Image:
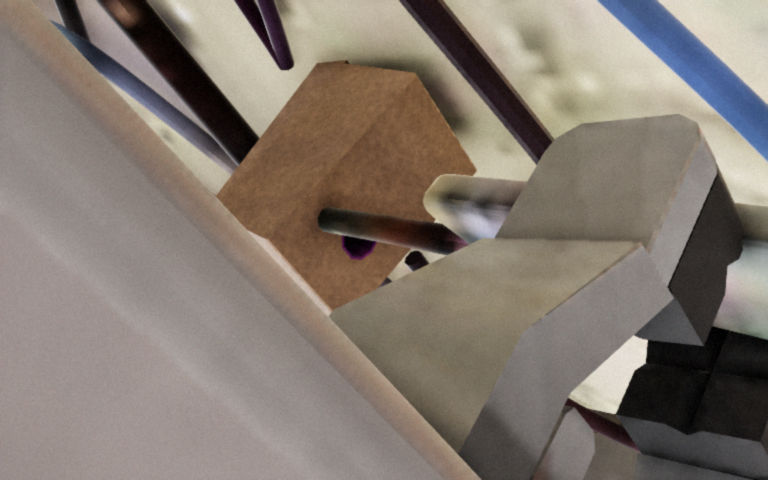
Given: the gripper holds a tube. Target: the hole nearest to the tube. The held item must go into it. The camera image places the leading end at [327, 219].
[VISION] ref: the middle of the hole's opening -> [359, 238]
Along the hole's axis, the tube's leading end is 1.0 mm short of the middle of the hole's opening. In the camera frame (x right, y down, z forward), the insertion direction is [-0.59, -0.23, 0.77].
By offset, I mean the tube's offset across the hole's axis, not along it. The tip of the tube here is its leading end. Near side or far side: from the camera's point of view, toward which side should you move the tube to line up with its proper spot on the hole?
Far side
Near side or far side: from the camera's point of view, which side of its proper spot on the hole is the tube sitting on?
Near side
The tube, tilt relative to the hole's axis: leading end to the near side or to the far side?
far side
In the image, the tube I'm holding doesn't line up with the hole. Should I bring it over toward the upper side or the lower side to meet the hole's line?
lower
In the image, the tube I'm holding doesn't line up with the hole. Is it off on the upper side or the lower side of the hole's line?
upper
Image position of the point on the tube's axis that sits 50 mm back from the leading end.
[508, 255]
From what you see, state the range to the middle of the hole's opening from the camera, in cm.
17.9 cm
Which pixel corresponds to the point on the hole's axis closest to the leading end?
[362, 239]
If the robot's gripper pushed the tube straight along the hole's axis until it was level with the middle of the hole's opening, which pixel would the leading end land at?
[325, 218]
